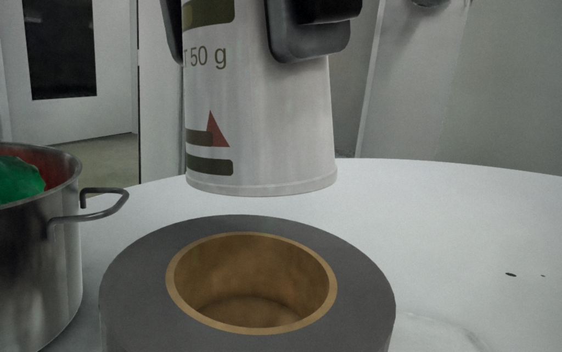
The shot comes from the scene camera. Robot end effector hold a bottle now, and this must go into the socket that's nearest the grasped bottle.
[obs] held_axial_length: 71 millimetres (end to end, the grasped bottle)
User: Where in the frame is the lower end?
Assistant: (261, 176)

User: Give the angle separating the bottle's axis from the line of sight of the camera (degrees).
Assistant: 77

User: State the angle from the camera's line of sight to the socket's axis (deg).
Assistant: 57

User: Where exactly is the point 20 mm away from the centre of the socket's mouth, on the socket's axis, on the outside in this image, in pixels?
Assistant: (257, 214)

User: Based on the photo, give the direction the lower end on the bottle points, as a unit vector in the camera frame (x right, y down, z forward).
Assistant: [0.01, 0.98, 0.22]

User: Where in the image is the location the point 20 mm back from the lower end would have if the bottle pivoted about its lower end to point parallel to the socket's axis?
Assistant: (267, 108)

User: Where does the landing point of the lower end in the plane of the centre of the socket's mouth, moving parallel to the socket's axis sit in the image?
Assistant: (253, 270)

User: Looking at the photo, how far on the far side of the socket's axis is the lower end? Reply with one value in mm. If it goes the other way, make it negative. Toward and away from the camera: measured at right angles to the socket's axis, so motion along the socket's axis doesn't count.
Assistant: 1

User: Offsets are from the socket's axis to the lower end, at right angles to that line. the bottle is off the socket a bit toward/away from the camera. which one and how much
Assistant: away, 1 mm

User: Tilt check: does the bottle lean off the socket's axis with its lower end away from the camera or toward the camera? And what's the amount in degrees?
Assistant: 6 degrees toward

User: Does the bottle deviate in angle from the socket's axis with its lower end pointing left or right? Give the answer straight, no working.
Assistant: right

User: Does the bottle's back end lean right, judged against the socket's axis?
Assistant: no
